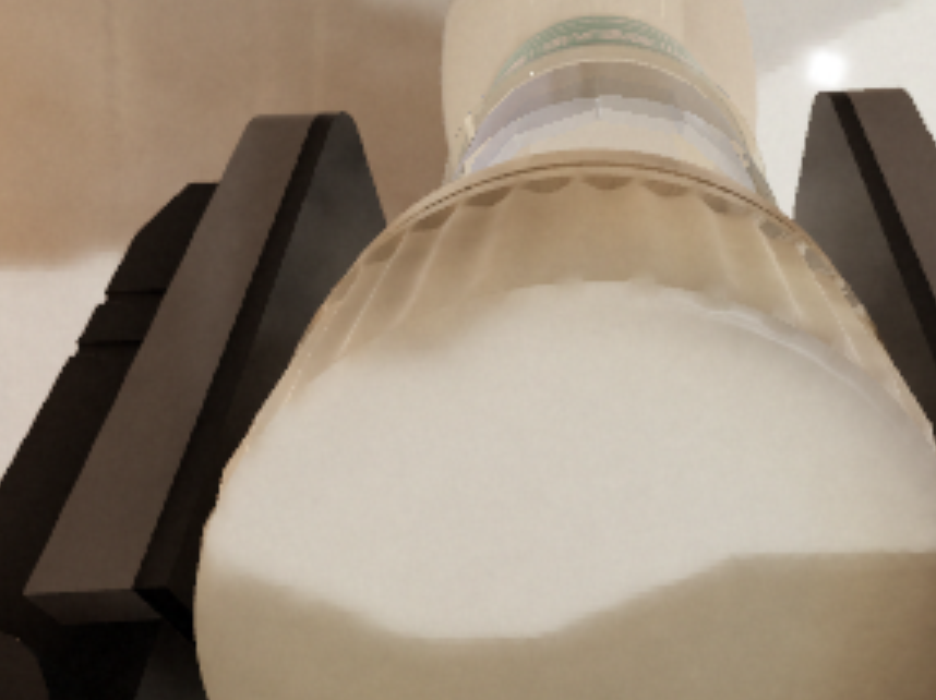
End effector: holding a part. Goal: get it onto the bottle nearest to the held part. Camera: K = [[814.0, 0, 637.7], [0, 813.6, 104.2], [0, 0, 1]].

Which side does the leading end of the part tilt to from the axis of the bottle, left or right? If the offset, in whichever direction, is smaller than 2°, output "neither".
neither

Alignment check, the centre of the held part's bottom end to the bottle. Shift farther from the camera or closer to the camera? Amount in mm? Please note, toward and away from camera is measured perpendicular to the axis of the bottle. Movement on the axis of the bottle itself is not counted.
Farther, 1.7 mm

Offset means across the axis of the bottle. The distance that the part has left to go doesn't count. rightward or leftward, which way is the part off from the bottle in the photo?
leftward

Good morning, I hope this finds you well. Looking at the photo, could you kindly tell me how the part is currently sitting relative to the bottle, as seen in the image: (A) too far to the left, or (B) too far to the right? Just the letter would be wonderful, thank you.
A

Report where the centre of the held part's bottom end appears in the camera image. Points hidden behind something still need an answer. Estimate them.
[596, 417]

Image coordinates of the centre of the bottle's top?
[610, 268]

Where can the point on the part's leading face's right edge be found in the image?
[875, 403]

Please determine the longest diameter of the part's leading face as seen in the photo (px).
565 px

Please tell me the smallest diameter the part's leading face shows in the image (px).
499 px

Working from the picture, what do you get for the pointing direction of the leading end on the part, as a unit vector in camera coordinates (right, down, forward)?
[-0.05, -0.22, 0.97]

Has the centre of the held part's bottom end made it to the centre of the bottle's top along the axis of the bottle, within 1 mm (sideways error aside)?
No

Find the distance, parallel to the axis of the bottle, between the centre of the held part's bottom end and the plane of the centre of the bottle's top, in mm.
28.7 mm

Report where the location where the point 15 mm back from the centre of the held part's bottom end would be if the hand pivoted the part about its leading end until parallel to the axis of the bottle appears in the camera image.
[598, 584]

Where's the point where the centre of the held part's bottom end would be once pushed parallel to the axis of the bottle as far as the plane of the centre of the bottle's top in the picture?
[594, 254]

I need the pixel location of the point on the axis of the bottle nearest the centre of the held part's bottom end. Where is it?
[621, 436]
